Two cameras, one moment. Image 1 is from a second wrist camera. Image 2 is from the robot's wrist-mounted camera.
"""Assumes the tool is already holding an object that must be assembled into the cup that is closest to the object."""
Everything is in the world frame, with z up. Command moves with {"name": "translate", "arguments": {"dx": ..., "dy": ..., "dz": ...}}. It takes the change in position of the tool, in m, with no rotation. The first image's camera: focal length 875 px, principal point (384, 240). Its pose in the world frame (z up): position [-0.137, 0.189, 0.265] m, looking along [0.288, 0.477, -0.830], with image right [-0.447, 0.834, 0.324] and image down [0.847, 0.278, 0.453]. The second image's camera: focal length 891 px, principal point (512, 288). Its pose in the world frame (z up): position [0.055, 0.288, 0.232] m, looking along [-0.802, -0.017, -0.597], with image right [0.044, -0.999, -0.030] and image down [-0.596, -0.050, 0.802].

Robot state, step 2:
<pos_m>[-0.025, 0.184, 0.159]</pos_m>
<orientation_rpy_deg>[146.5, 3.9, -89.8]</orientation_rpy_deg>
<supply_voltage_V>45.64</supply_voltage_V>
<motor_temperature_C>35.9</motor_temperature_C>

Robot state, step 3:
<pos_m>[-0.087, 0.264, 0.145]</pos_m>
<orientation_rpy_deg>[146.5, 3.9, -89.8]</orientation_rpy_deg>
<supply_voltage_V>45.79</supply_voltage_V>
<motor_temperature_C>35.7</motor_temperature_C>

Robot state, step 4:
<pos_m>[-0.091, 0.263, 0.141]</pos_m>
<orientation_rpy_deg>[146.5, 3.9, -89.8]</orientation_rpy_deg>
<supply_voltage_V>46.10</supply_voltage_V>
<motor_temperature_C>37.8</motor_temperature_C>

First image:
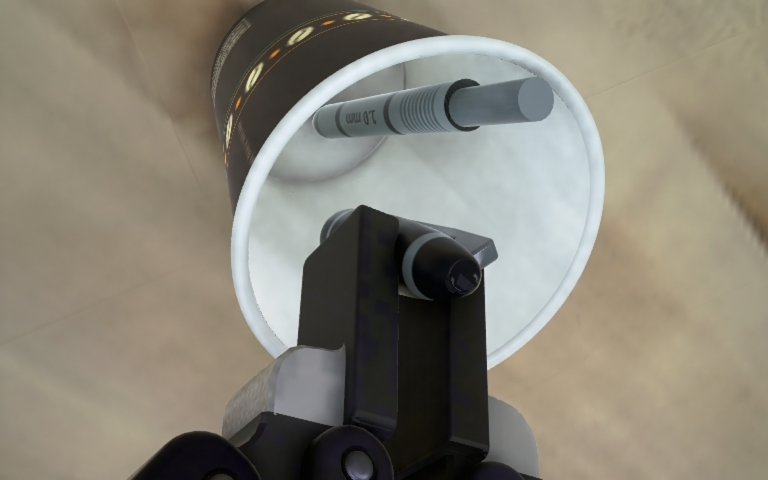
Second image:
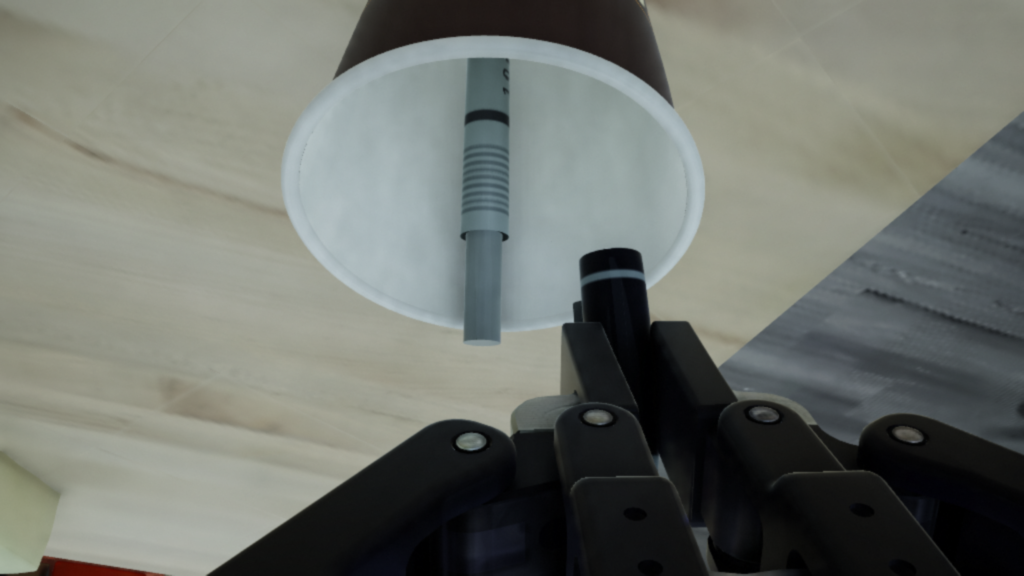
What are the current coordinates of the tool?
[-0.091, 0.263, 0.141]
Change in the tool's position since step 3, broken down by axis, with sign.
[-0.004, -0.001, -0.004]
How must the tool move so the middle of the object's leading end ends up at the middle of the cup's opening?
{"name": "translate", "arguments": {"dx": -0.003, "dy": 0.024, "dz": -0.012}}
